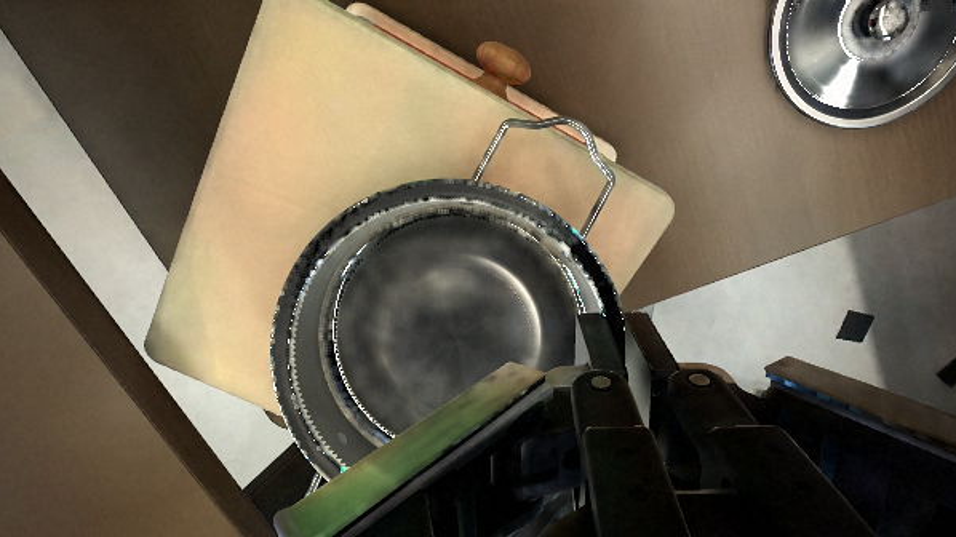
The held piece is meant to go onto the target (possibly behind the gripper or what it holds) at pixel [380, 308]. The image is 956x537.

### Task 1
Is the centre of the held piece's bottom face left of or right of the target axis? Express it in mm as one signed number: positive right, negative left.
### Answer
28
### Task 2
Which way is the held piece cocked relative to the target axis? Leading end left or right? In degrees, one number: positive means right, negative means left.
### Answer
5
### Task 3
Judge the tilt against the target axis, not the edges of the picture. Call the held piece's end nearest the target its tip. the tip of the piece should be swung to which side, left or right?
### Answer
left
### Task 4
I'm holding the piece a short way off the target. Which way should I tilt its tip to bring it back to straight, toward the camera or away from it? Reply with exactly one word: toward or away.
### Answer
toward
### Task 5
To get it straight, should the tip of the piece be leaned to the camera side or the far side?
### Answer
Lean it 16° to the camera side.
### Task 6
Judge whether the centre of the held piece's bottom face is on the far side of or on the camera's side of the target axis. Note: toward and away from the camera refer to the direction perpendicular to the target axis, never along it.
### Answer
camera's side
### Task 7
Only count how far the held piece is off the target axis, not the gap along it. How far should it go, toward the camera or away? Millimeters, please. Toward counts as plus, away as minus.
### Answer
-11 mm
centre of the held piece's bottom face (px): [456, 337]
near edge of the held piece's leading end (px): [497, 214]
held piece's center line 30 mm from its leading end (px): [448, 360]
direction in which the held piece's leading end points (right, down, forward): [0.02, -0.13, 0.99]
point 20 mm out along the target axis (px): [369, 334]
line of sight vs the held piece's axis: 13°
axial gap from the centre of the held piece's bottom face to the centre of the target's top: 25 mm
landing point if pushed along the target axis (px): [461, 304]
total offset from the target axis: 30 mm
